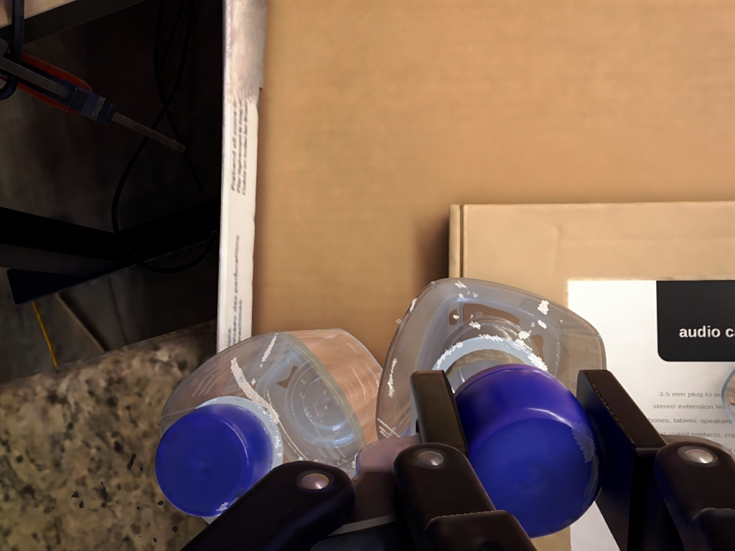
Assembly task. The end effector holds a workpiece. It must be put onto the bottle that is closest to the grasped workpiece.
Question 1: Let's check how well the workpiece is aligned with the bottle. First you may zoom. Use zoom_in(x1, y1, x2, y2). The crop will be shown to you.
zoom_in(390, 270, 660, 540)
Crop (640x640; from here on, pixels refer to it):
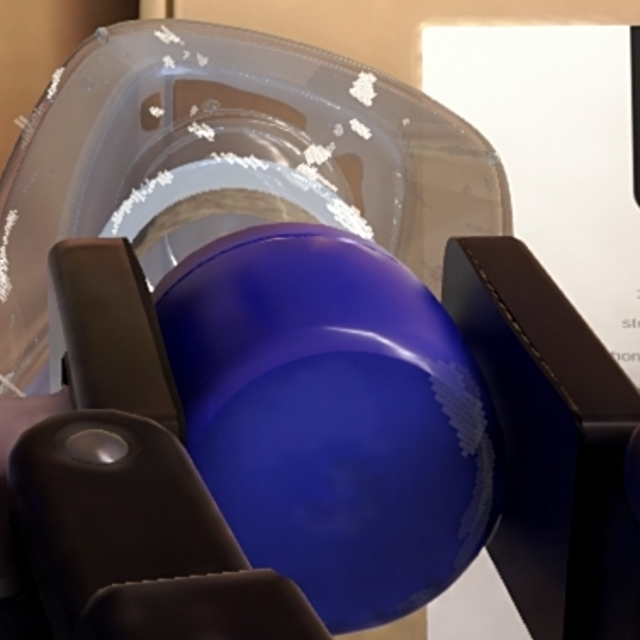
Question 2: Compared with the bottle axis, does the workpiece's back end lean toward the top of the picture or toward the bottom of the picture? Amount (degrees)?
down, 18.8 degrees
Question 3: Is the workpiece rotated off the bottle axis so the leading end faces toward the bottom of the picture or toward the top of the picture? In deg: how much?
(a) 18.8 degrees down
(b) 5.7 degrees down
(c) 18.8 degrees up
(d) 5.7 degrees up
c
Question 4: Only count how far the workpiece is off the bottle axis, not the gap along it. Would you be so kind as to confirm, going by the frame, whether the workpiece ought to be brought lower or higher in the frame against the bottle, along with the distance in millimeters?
Higher, 2 mm
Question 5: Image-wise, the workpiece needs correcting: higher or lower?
Higher
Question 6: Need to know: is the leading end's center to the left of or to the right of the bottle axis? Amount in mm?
right, 4 mm
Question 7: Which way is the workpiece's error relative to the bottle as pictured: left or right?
Right
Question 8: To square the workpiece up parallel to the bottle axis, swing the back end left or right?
left
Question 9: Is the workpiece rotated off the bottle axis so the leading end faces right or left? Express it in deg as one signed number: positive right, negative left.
-10.0
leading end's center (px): [280, 369]
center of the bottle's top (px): [235, 331]
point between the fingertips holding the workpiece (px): [282, 328]
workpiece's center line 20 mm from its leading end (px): [332, 481]
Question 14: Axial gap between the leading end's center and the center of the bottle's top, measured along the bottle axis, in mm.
Can't tell exactly when looking along the axis: roughly 4 to 23 mm. A side view would help.
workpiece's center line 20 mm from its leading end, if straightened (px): [288, 401]
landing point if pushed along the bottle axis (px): [276, 353]
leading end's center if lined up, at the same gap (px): [236, 346]
